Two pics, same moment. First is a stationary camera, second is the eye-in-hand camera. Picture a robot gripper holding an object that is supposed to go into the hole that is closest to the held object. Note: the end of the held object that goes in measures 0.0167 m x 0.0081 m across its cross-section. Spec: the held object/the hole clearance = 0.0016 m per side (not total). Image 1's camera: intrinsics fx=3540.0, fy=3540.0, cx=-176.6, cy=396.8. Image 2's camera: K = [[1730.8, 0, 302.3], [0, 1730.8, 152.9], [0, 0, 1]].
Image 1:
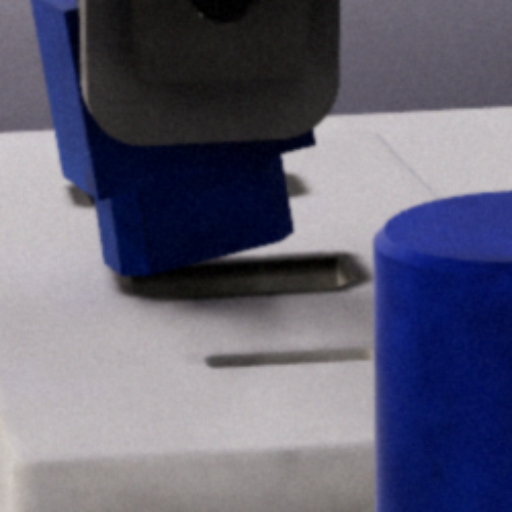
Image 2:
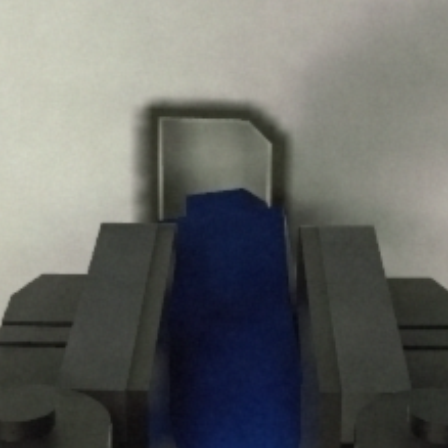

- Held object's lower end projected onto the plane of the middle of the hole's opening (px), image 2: (237, 249)

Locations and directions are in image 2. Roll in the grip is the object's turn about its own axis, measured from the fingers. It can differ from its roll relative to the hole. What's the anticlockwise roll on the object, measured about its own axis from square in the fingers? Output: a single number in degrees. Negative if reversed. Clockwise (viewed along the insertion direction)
9
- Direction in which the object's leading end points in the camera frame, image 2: [-0.04, -0.46, 0.89]
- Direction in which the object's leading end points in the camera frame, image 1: [0.19, 0.94, 0.29]

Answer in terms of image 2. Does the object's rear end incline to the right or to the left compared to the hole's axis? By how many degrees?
Right, 1 degree
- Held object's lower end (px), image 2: (237, 261)
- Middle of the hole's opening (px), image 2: (214, 213)

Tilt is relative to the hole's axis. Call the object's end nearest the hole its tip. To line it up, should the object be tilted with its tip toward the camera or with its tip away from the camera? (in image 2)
Tilt it 9° with its tip away from the camera.

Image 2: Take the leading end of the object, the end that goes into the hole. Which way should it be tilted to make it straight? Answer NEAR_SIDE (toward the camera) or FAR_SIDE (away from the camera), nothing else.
FAR_SIDE
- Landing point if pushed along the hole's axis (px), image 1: (202, 285)
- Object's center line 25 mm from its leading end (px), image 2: (239, 409)

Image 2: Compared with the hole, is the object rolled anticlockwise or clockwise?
Anticlockwise

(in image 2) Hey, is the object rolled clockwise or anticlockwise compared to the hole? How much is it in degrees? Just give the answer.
Anticlockwise, 10 degrees

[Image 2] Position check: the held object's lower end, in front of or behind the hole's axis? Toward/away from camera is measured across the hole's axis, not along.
Behind

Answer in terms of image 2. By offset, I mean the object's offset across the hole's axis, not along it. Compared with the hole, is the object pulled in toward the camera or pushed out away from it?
Pushed out
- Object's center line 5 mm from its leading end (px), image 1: (193, 198)
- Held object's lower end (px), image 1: (202, 250)
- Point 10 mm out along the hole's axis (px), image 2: (212, 249)
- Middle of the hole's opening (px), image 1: (241, 276)
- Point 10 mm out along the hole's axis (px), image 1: (240, 170)
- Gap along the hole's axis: 3.3 mm

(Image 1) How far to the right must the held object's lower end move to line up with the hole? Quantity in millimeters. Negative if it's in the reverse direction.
3.5

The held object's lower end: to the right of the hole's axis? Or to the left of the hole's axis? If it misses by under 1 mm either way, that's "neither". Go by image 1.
Left
